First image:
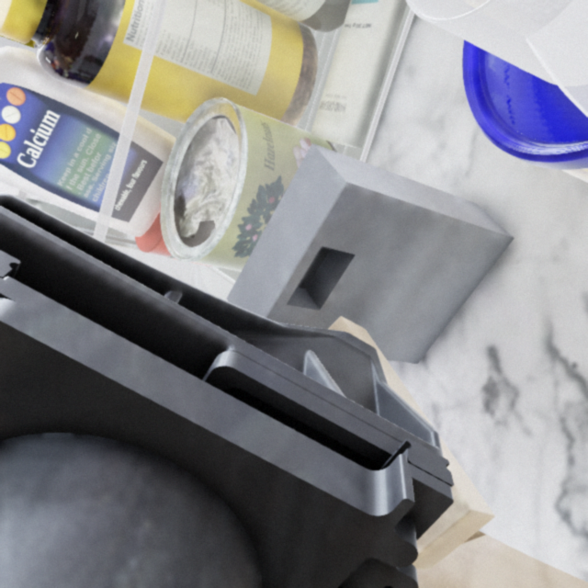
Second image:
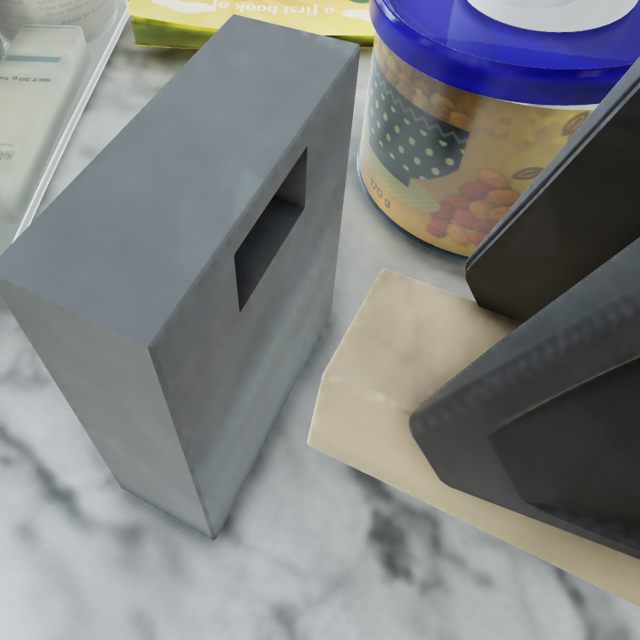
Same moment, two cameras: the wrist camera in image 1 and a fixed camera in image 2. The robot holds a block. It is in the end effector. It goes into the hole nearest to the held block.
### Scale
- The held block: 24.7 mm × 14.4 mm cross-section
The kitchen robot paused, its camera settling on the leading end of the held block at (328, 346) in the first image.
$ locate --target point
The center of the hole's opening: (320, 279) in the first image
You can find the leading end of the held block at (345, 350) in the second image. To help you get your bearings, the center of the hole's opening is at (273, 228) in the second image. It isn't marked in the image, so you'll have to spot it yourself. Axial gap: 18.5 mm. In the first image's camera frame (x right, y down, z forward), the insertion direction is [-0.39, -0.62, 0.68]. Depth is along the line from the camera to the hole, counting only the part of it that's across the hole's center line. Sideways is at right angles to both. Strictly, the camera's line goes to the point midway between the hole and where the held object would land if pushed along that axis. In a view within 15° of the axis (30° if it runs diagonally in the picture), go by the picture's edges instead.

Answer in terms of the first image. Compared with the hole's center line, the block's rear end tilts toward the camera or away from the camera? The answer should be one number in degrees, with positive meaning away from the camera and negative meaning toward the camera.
0
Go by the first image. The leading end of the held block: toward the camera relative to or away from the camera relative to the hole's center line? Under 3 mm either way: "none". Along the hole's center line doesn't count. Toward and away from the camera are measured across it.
Away
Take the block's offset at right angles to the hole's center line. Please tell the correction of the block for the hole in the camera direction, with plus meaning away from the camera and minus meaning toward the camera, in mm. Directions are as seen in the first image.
-10.3 mm
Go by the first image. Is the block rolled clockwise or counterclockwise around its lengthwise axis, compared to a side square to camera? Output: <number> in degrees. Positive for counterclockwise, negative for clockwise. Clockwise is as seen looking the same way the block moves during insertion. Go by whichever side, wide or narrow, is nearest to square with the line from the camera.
21
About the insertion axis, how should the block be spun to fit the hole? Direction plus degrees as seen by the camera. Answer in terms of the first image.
CCW 15°
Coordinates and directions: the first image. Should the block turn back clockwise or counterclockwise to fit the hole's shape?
counterclockwise
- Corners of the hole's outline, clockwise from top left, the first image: (321, 246), (355, 254), (319, 310), (286, 304)
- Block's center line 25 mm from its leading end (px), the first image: (361, 401)
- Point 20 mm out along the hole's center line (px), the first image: (346, 317)
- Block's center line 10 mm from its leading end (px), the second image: (413, 379)
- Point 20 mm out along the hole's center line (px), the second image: (392, 271)
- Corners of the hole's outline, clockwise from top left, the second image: (307, 145), (304, 207), (239, 313), (233, 255)
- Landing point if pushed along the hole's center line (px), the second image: (232, 303)
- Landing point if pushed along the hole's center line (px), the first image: (306, 311)
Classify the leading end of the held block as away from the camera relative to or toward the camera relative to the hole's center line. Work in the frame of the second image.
Toward
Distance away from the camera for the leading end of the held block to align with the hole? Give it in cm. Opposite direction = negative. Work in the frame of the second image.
0.58
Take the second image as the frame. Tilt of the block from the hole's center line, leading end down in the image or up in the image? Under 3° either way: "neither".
neither
